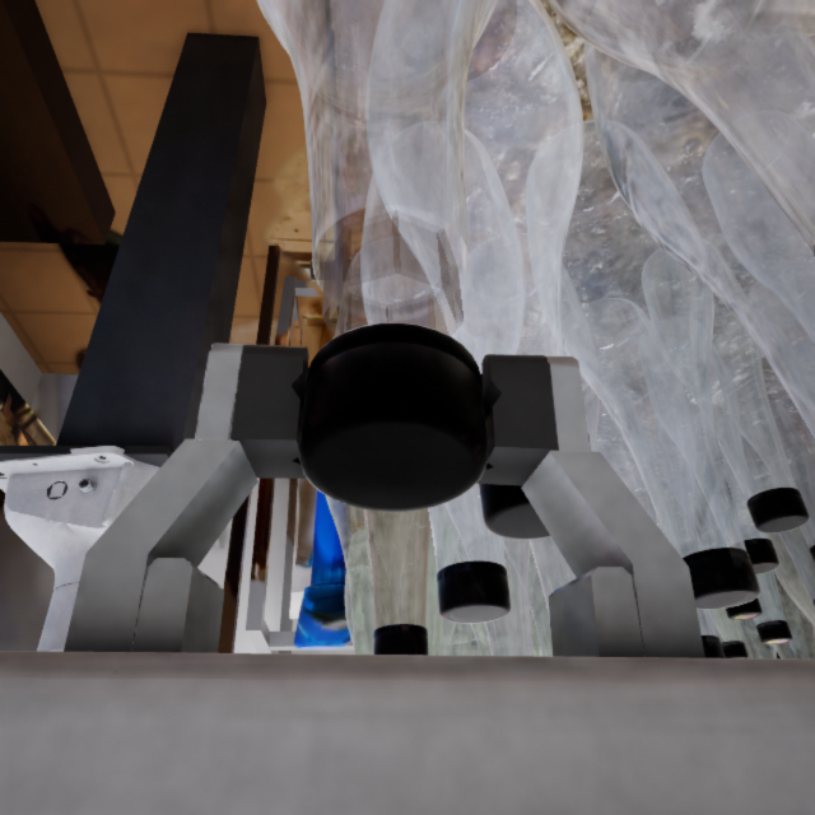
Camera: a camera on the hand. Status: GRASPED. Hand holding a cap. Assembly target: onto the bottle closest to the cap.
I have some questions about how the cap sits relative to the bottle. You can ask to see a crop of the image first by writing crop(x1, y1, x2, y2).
crop(200, 210, 530, 540)
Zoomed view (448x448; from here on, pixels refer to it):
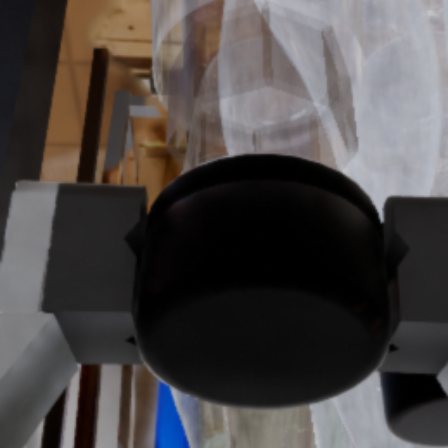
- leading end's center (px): (263, 236)
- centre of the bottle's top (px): (263, 148)
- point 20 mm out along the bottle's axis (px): (267, 279)
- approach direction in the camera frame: [-0.04, -0.83, 0.56]
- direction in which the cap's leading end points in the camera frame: [-0.01, -0.79, 0.62]
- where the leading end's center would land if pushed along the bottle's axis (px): (261, 179)
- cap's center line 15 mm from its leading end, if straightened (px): (267, 338)
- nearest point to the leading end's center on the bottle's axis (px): (265, 206)
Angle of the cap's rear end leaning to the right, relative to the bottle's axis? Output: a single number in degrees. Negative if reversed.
-1.6
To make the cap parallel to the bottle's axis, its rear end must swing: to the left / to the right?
right
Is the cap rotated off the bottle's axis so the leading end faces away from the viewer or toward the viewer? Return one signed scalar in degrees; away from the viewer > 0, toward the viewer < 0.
4.2
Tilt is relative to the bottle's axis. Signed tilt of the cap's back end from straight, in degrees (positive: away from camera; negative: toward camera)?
-4.2°
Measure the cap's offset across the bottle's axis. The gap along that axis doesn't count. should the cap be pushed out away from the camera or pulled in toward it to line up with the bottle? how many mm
pulled in toward the camera, 6 mm
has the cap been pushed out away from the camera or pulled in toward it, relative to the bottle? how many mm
pushed out away from the camera, 6 mm
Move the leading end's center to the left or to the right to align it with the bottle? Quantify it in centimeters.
0.0 cm
